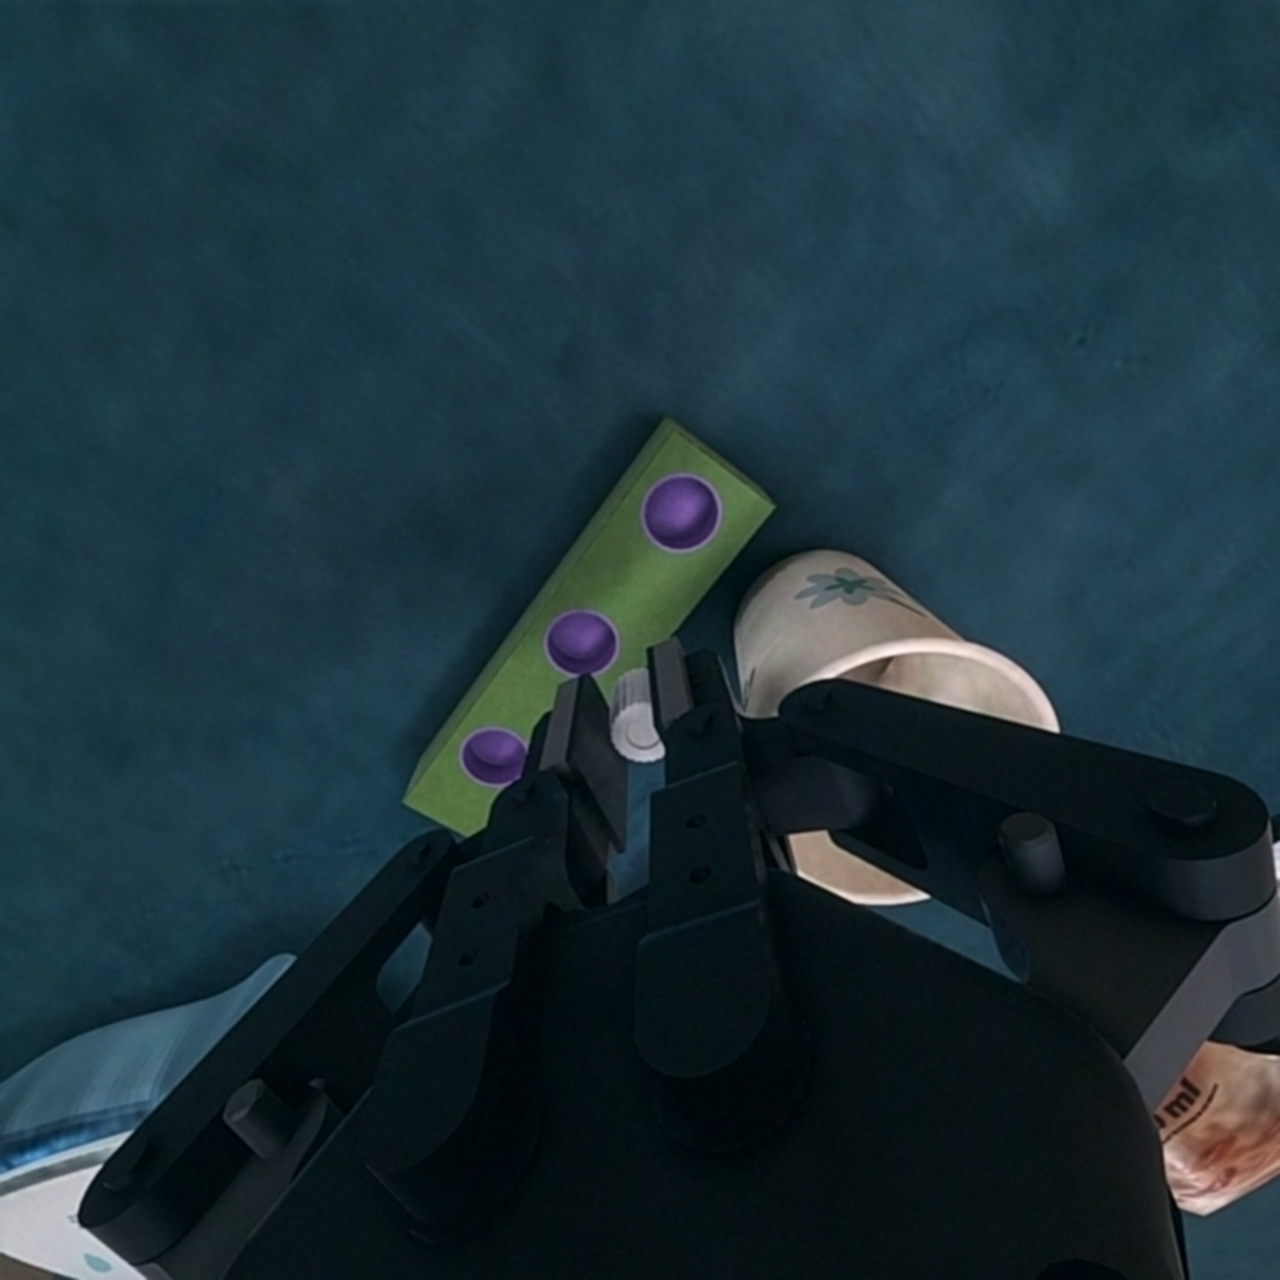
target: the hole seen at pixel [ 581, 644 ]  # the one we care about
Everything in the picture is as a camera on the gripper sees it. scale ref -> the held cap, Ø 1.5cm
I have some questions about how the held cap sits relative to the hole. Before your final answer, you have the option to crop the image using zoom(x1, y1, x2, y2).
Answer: zoom(470, 480, 800, 810)
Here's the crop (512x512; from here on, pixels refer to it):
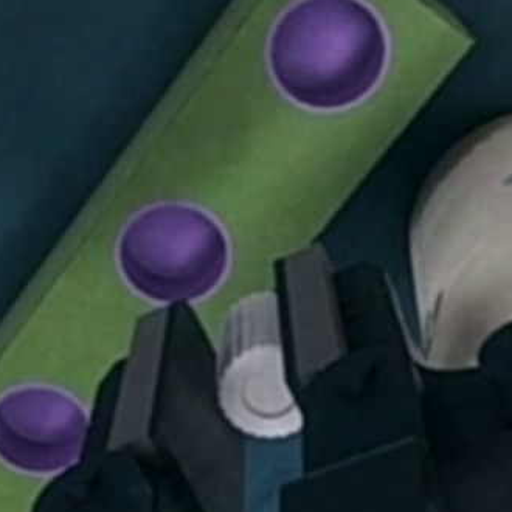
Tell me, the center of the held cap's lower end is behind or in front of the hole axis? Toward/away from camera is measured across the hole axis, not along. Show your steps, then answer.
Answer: Leading end at x=268, y=336, hole at x=173, y=254
Gap along the axis ≈ 47.4 mm
Pushed straight in, it lands at x=257, y=214
Its miss has a component of 40.7 px toward the viewer
Scale that way ≈ 4.9 px/mm
Offset = 40.7 / 4.9 = 8.3 mm
So: in front
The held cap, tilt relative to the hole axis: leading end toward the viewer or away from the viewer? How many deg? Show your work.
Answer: If it were straight, the held cap would be seen about 29° from end-on
It's seen about 25° from end-on
Its back end leans 29 - 25 = 4° toward the viewer, so its leading end points away from the viewer
So: 4 degrees away
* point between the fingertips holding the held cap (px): x=259, y=358
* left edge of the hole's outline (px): x=119, y=254
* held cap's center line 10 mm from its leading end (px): x=269, y=367
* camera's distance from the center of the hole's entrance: 21.6 cm
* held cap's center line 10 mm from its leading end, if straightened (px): x=271, y=371
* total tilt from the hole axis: 4 degrees
